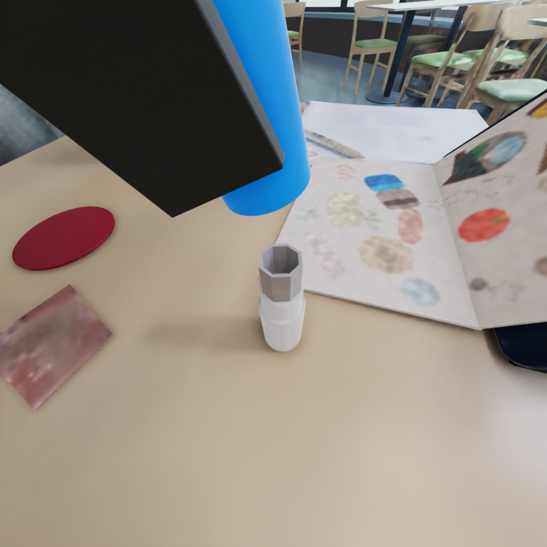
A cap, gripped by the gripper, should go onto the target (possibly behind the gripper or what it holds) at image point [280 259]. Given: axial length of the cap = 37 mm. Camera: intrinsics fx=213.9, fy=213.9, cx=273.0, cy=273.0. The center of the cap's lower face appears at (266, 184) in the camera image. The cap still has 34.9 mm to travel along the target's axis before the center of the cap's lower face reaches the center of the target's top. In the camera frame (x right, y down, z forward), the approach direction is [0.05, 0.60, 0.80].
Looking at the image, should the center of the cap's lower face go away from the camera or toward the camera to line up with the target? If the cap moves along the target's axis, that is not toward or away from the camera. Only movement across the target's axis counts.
away

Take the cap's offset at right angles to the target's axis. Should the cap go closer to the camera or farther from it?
Farther

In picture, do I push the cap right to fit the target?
Yes

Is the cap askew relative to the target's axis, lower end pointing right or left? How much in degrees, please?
14° right

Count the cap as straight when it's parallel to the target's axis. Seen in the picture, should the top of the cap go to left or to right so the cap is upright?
right

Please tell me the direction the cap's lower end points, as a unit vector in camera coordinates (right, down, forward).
[0.29, 0.53, 0.80]

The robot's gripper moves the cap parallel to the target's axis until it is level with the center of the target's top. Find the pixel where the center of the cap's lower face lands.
(272, 266)

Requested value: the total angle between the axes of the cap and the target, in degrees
15
